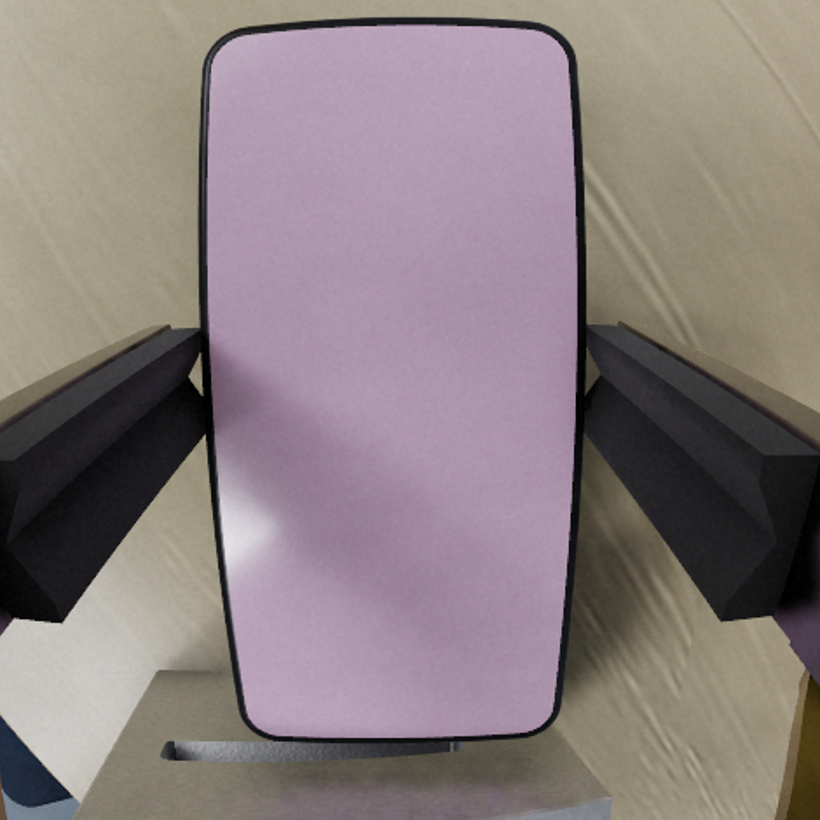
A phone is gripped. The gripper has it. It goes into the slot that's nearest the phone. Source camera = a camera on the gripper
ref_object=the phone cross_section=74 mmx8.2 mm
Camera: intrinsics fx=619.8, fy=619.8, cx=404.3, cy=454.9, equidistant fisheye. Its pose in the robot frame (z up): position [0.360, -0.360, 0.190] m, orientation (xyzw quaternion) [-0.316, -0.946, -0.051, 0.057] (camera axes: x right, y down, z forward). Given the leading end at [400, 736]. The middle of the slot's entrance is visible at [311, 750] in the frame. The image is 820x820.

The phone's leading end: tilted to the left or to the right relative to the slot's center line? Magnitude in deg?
Right, 1°
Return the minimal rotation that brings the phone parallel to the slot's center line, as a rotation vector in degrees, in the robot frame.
[7, -5, -2]
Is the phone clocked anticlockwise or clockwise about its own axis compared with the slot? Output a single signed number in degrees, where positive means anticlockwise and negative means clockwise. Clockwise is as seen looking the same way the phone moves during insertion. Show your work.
Across its leading end, its midline runs from [261, 734] to [539, 730]
Matched to the slot, that would run from [259, 745] to [534, 719]
So it's rolled about 8° clockwise
Answer: -8
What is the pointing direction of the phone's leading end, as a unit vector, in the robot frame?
[0.56, 0.81, -0.15]
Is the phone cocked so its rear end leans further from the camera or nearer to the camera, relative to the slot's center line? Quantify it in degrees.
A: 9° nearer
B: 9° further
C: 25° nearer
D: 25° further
A
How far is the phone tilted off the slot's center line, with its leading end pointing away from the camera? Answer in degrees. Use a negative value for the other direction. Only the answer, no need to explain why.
+9
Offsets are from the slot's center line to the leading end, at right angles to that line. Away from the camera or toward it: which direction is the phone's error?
Toward the camera.
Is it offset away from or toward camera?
Toward
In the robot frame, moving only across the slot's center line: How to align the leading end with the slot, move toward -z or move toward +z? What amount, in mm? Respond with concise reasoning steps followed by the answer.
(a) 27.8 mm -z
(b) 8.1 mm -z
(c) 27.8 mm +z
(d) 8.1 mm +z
Move to the right ≈ -21.4 mm, along [-0.80, 0.59, 0.05]
Move further from the camera ≈ 7.0 mm, along [-0.04, 0.03, -1.00]
z: -21.4 × 0.05 + 7.0 × -1.0 = -8.1 mm
Answer: b
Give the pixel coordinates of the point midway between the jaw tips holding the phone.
[394, 360]
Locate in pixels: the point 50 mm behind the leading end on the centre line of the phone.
[396, 539]
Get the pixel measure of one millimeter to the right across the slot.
4.0
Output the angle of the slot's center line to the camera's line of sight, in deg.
59°
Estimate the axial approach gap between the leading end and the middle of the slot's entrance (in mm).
7.3 mm
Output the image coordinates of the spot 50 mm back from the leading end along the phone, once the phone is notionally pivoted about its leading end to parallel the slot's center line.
[398, 529]
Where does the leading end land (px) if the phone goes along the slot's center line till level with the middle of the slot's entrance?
[400, 762]
